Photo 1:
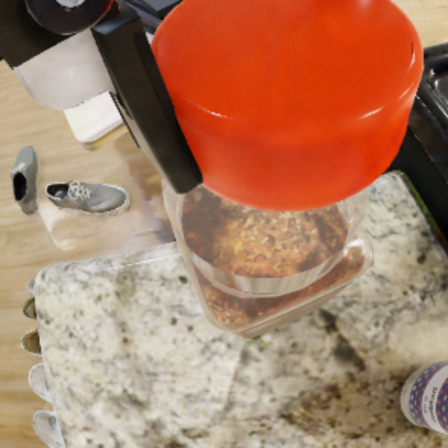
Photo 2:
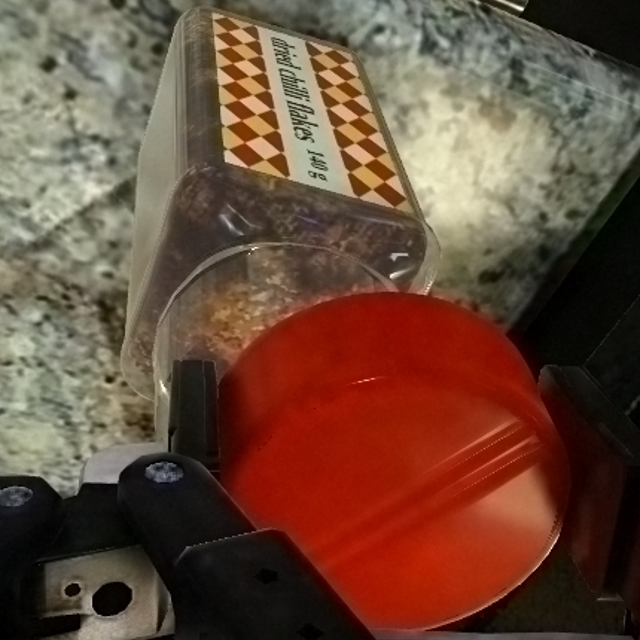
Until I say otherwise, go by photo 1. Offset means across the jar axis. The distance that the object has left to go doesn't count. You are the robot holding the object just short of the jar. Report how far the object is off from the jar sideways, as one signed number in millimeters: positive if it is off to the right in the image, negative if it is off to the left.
+3.8 mm

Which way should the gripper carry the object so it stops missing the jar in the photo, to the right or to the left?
It should carry it to the left.

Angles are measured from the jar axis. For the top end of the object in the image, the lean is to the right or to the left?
left

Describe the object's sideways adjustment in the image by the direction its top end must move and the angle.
Right, 4°

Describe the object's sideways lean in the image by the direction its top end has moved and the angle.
Left, 4°

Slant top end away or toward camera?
toward

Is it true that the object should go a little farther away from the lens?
No
